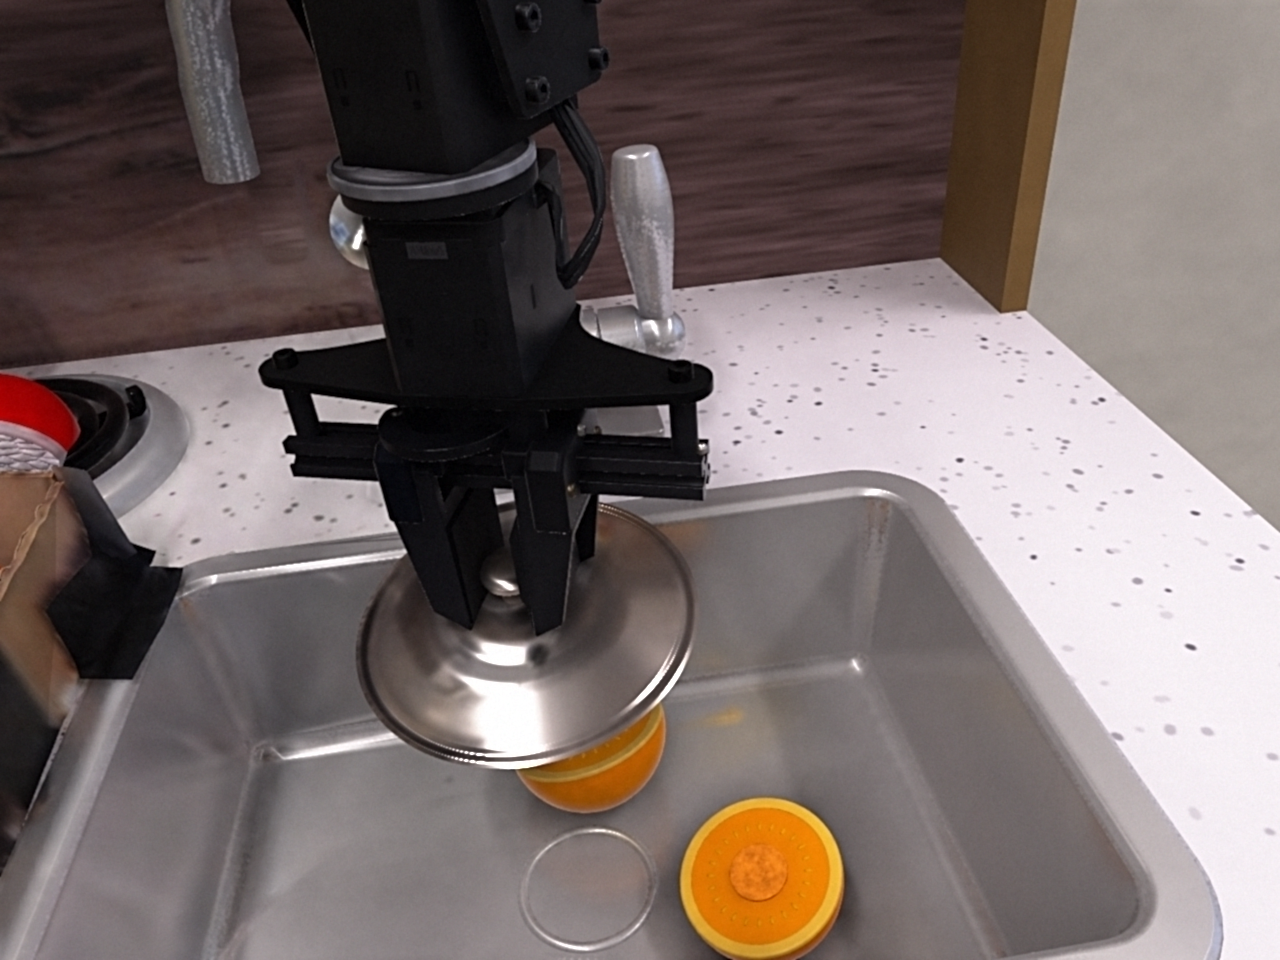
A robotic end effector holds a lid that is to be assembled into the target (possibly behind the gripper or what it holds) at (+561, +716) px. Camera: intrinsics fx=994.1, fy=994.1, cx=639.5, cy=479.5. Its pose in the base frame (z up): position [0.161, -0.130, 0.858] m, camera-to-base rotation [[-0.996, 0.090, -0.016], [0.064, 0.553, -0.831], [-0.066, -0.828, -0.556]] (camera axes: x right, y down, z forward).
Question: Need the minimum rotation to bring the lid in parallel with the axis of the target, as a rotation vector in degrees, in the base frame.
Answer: [8, -2, 0]

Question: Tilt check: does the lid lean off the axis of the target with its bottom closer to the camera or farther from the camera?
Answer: farther

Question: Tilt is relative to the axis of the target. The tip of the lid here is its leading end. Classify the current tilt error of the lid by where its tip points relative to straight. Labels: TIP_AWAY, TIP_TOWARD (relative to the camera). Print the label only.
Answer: TIP_AWAY
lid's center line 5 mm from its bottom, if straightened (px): (526, 607)
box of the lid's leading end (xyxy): [375, 513, 683, 758]
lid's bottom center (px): (529, 622)

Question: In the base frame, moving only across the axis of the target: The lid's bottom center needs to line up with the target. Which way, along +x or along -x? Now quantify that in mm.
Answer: -x, 7.4 mm

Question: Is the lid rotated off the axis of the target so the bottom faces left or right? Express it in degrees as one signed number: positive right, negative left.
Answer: +4
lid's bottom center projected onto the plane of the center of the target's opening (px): (533, 647)

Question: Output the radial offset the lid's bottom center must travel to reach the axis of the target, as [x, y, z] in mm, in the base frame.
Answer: [-7.4, 25.2, 0.0]
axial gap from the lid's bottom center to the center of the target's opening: 8.8 mm

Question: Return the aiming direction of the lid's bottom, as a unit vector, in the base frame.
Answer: [-0.04, -0.15, -0.99]

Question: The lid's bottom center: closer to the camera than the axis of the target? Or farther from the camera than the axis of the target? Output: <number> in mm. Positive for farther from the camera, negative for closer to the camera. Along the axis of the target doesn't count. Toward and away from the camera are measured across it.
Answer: +25.9

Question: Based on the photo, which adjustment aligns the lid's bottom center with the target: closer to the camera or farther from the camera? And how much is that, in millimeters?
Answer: closer, 25.9 mm

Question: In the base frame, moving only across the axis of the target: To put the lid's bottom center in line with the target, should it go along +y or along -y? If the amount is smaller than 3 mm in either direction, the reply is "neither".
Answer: +y
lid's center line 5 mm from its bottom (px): (525, 609)
